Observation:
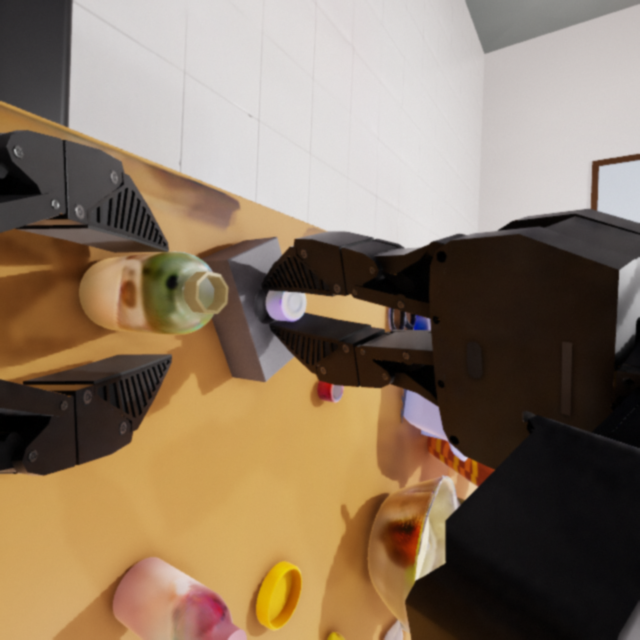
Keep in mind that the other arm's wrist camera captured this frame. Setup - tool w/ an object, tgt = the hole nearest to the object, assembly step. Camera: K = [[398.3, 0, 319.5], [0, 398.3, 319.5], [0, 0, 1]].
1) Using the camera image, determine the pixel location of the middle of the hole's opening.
(266, 305)

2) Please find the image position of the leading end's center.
(278, 302)

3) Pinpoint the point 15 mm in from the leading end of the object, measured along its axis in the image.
(294, 303)

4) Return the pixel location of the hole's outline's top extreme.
(266, 286)

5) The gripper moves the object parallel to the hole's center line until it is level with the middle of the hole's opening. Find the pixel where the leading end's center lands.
(272, 302)

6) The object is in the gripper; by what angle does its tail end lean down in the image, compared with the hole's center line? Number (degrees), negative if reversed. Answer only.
2

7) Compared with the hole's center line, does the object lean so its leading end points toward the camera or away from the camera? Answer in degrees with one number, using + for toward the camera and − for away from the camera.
-8

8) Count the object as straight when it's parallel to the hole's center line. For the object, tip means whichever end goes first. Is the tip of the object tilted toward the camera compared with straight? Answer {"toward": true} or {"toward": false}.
{"toward": false}

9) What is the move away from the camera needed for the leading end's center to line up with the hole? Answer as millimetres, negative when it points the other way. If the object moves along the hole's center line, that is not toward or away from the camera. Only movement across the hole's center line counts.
-5.6

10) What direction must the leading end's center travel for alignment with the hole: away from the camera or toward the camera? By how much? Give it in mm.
toward, 5.6 mm

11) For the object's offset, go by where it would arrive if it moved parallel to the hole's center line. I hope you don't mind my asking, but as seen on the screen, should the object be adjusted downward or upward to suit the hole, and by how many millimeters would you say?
Downward, 2.0 mm
